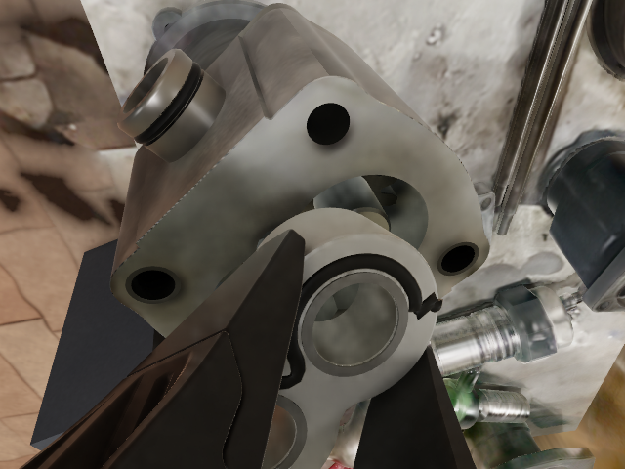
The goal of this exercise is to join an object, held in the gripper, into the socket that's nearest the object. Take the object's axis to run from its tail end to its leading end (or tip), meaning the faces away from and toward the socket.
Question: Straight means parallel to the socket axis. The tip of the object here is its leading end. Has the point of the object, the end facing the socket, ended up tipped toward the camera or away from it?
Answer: Away from it

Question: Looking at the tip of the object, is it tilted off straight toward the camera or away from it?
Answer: Away

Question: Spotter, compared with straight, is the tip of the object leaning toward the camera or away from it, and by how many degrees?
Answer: Away from the camera, 19°

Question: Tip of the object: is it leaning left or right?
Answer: Left.

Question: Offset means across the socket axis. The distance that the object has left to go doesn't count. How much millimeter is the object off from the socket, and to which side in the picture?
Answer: 14.8 mm to the left

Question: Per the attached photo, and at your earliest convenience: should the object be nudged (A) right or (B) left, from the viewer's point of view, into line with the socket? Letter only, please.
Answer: A

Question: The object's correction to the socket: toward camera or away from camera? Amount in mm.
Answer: Away from camera, 3.4 mm.

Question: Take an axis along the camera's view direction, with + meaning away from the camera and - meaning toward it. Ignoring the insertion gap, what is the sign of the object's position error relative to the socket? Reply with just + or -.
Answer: -

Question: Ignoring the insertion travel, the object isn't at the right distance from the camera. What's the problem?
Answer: It's too close to the camera.
